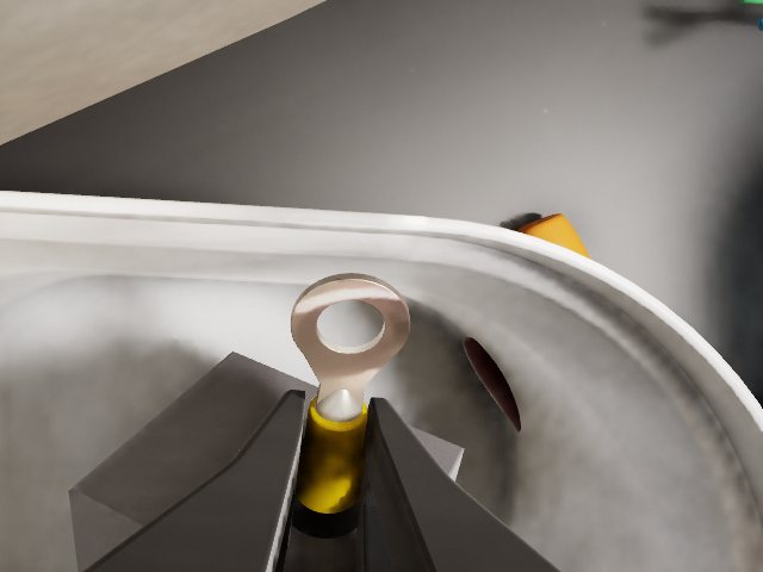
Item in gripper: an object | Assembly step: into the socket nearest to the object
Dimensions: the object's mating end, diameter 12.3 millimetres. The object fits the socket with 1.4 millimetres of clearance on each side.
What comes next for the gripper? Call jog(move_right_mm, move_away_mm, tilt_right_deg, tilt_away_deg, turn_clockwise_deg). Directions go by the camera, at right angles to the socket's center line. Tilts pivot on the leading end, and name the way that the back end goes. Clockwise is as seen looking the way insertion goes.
jog(0.0, 2.6, 0, 5, 0)

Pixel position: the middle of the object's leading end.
(327, 484)

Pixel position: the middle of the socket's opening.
(324, 504)

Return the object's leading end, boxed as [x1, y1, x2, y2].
[292, 456, 362, 514]

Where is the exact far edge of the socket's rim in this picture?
(329, 473)

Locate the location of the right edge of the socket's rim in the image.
(365, 509)

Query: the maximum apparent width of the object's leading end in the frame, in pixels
71

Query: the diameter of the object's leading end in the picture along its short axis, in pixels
57

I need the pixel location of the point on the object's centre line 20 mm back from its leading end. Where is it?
(339, 403)

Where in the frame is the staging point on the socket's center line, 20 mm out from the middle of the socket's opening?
(336, 422)

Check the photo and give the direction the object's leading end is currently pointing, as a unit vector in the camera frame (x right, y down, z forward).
[-0.14, 0.80, 0.58]

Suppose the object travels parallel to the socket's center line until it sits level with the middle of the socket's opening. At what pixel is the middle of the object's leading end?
(323, 515)
